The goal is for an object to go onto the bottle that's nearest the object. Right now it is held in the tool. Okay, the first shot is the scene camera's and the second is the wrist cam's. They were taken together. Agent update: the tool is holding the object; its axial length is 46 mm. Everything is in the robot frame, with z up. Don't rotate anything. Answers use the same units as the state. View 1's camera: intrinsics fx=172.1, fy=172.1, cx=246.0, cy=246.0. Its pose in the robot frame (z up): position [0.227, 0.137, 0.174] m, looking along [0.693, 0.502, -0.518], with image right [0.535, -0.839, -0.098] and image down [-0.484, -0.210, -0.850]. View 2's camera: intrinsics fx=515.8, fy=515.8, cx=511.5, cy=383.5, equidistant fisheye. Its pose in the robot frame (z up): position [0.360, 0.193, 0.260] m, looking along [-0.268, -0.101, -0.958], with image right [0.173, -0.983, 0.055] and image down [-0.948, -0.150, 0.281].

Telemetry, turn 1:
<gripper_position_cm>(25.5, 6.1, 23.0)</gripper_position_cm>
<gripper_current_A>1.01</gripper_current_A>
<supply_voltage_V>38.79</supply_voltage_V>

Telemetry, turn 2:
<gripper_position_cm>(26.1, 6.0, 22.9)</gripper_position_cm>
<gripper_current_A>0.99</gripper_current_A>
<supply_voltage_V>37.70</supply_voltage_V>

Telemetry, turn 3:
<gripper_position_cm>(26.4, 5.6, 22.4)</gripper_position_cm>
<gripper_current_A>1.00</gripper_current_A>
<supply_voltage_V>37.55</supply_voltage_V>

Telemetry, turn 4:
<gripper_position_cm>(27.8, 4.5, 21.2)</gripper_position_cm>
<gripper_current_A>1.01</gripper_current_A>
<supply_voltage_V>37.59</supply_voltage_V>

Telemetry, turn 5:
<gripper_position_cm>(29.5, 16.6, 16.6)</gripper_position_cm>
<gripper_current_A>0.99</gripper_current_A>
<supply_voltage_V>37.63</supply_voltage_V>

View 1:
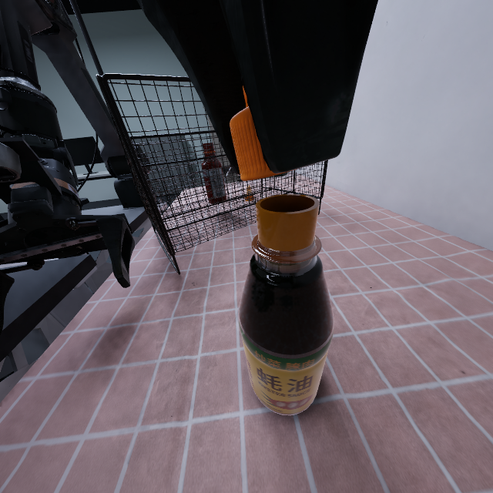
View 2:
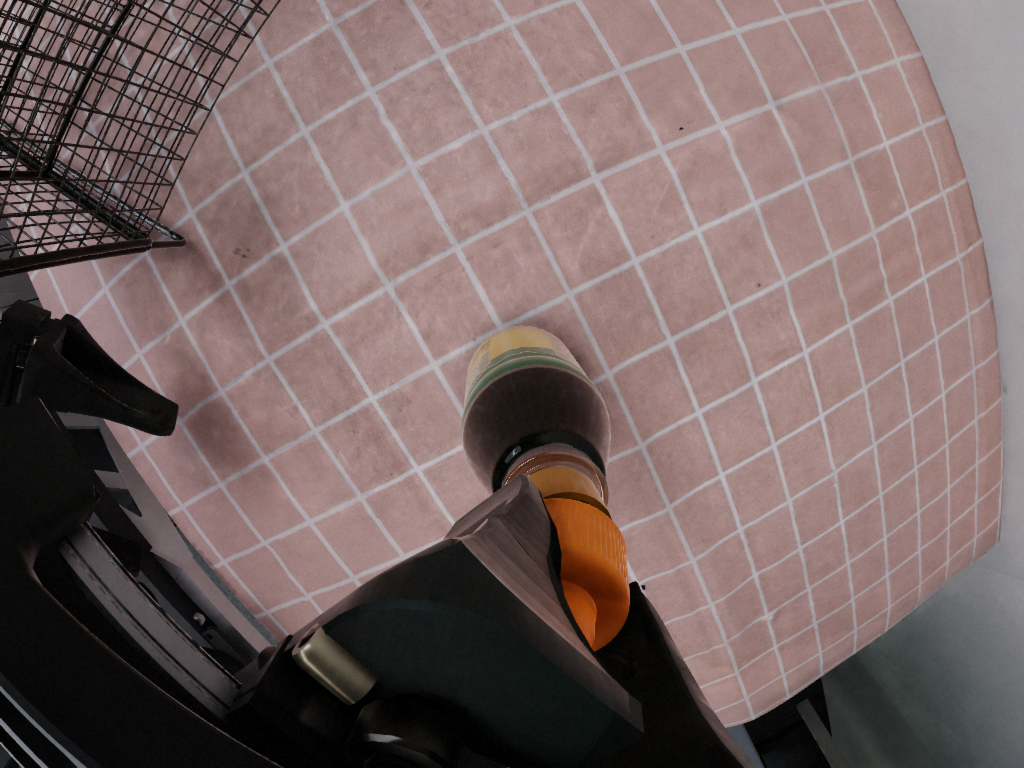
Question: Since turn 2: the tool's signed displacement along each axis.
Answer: (3.4, 10.6, -6.3)

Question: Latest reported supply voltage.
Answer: 37.63 V
